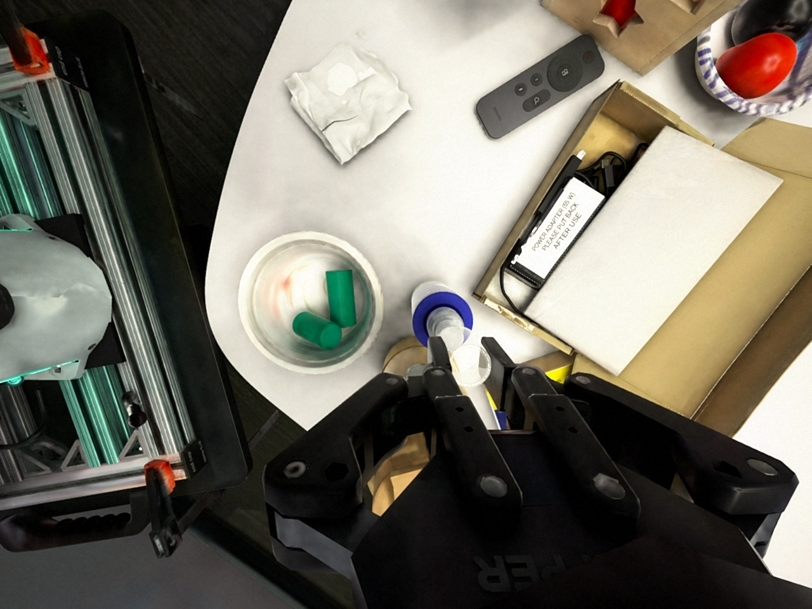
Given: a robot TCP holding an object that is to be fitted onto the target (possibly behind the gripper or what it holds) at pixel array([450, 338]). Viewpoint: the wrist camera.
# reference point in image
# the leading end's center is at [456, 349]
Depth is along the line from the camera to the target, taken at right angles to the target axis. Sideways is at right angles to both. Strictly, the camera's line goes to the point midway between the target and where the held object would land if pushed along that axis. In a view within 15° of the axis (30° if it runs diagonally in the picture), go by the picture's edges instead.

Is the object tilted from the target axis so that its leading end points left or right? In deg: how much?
left, 3.2 deg
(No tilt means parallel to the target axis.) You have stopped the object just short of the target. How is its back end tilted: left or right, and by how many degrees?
Right, 3.2°
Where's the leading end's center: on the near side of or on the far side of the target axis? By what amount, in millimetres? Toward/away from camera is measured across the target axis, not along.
near side, 2.0 mm
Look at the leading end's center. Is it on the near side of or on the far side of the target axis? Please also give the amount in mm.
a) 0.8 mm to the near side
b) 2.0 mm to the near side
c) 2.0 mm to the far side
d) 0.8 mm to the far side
b
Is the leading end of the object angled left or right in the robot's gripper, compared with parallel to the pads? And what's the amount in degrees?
0.0 deg
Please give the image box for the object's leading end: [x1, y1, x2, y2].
[432, 325, 480, 373]
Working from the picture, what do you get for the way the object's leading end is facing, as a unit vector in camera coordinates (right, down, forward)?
[-0.02, -0.10, 0.99]
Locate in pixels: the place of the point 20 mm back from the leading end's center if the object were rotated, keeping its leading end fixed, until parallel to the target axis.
[462, 361]
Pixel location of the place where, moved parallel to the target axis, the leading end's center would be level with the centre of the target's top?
[449, 335]
